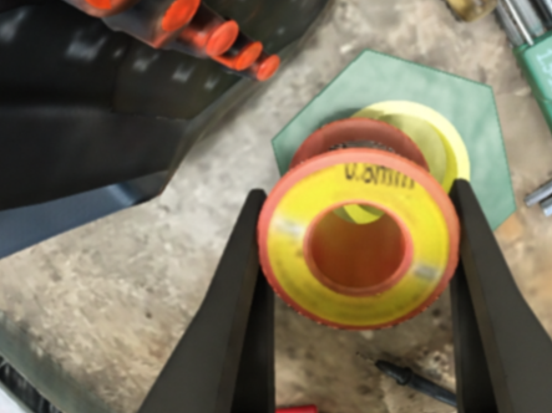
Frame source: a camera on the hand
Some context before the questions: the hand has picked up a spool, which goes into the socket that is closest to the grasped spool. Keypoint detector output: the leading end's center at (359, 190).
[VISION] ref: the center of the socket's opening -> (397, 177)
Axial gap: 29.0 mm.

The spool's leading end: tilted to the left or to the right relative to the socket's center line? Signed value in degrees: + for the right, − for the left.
0

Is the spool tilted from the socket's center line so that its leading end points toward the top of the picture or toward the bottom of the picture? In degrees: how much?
6 degrees up

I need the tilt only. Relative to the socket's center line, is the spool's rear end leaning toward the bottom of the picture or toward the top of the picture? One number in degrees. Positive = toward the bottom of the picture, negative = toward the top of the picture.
6

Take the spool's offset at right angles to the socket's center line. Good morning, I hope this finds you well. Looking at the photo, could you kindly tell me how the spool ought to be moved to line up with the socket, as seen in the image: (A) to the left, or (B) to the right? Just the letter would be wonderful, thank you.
B

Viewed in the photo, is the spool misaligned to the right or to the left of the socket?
Left

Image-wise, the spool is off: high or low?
High

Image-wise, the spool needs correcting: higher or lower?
Lower

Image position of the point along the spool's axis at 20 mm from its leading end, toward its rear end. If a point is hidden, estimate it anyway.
(357, 212)

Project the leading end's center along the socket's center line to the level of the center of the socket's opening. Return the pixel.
(360, 173)

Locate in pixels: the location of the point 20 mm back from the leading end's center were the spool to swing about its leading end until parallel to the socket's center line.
(358, 206)
